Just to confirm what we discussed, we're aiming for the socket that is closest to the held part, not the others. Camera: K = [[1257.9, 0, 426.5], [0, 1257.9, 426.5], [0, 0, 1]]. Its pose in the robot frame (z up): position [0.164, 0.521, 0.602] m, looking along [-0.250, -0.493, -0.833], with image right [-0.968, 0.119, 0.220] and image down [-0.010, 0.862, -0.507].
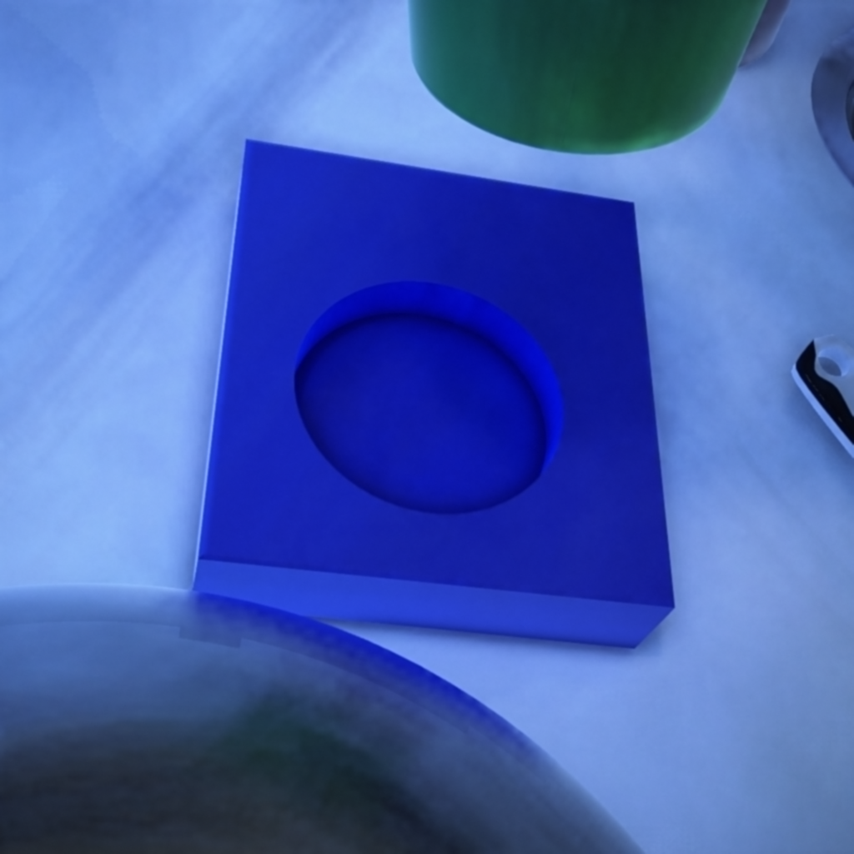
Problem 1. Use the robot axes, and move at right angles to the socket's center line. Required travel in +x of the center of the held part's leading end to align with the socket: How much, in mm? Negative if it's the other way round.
10.1
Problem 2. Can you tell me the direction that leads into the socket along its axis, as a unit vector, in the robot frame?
[0.00, 0.00, -1.00]
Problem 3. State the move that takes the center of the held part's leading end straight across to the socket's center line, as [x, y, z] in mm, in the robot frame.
[10.1, 20.5, 0.0]
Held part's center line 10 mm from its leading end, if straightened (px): [583, 28]
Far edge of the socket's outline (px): [472, 293]
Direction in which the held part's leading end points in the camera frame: [-0.08, 0.69, 0.72]
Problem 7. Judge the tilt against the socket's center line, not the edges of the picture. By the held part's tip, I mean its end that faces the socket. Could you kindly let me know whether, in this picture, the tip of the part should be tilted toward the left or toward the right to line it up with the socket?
The tip should be tilted toward the left.
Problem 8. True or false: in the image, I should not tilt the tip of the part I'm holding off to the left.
False
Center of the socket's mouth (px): [431, 391]
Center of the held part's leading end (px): [566, 71]
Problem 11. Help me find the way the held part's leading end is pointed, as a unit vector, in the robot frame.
[-0.11, 0.23, -0.97]
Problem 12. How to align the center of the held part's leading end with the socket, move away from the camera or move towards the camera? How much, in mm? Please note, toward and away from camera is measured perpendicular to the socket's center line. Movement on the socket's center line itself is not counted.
22.9 mm towards
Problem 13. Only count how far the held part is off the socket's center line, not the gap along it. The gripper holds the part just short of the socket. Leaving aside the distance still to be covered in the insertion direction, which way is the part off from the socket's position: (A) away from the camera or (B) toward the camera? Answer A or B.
A
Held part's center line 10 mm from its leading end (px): [575, 20]
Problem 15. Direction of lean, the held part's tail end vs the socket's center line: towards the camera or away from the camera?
Away
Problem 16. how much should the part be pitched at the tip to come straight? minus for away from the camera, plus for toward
-9°
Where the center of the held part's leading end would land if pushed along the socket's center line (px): [462, 317]
